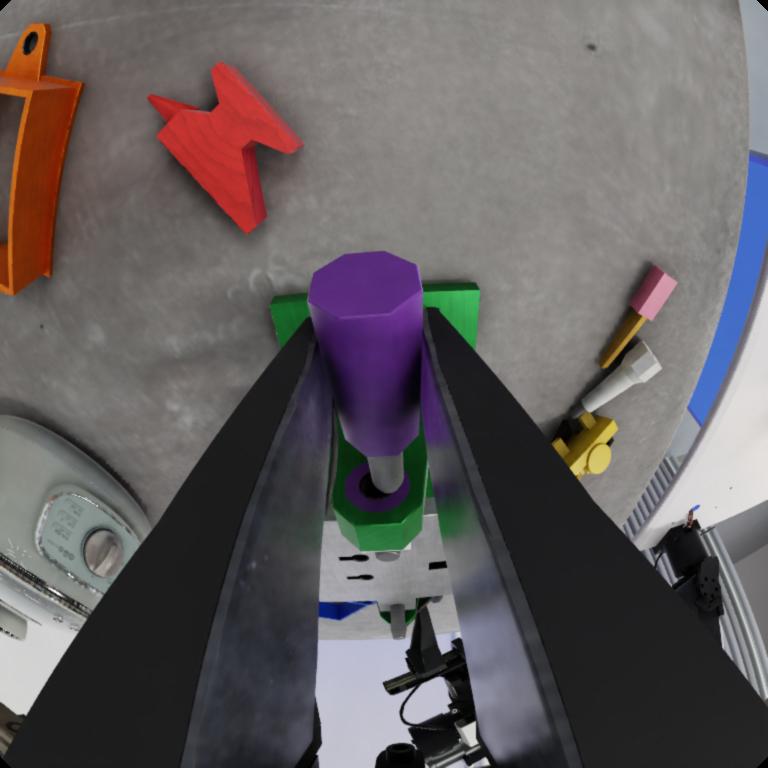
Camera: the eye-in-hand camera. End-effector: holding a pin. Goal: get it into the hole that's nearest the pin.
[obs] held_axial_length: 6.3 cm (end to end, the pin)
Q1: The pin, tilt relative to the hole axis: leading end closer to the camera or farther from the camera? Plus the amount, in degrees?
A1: farther, 14°
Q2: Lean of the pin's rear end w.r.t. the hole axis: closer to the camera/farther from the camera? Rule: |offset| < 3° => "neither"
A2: closer
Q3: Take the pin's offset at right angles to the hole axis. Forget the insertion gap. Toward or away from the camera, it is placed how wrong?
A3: Too much toward the camera
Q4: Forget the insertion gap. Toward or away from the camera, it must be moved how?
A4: Away from the camera
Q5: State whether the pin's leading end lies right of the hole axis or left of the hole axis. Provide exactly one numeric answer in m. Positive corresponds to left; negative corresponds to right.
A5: -0.0030
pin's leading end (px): (388, 483)
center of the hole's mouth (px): (377, 485)
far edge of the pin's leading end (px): (386, 471)
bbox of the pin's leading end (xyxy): [375, 471, 401, 494]
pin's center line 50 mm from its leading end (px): (372, 350)
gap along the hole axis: 0.0047 m
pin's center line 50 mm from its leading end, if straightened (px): (368, 307)
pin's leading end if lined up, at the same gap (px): (375, 474)
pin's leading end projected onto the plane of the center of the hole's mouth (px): (389, 493)
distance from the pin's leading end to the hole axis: 0.0045 m
